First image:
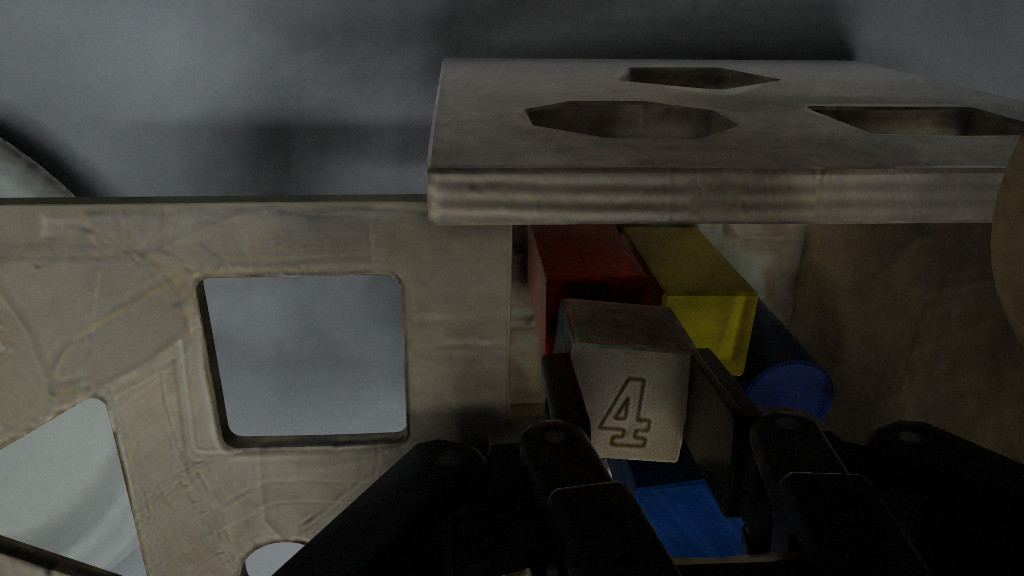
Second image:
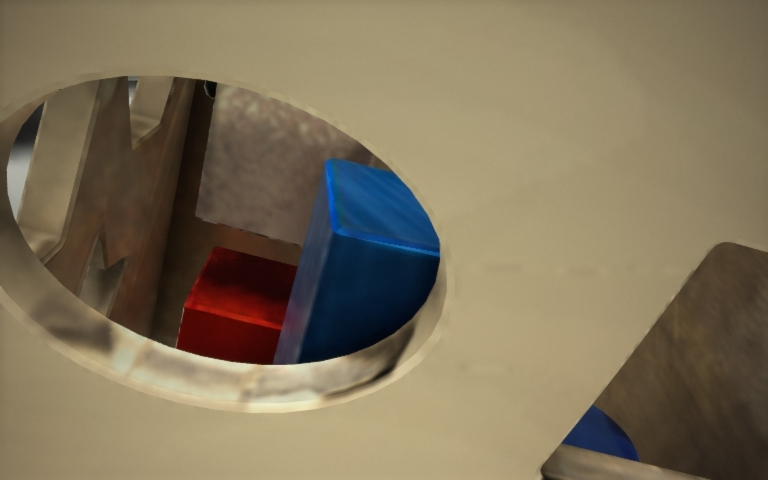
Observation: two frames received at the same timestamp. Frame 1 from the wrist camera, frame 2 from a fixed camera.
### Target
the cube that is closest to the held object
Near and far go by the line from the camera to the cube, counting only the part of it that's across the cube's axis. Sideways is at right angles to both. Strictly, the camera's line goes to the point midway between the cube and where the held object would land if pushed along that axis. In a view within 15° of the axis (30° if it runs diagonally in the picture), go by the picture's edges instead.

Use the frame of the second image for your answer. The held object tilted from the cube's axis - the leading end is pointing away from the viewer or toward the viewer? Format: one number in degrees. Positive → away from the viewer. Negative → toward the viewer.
-3
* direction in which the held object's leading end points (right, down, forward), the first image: [-0.04, -0.36, 0.93]
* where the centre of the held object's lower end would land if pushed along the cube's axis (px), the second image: (268, 287)
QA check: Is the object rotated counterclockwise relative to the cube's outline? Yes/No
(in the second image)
No
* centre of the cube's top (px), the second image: (266, 287)
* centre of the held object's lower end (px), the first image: (607, 352)
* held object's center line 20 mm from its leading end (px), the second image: (306, 123)
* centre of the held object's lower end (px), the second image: (285, 217)
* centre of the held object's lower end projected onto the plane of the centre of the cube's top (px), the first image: (596, 324)
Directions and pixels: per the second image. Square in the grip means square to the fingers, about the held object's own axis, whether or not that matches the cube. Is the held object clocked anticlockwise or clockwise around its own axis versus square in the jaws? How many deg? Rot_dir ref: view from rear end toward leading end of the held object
clockwise, 8°
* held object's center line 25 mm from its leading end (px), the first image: (625, 399)
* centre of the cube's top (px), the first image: (595, 324)
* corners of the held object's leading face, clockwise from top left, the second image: (192, 219), (236, 182), (362, 216), (345, 260)
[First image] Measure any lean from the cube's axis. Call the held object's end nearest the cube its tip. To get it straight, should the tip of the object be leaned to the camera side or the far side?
Lean it 4° to the camera side.
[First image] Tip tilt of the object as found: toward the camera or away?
As found, the tip is tilted 4° away from the camera.
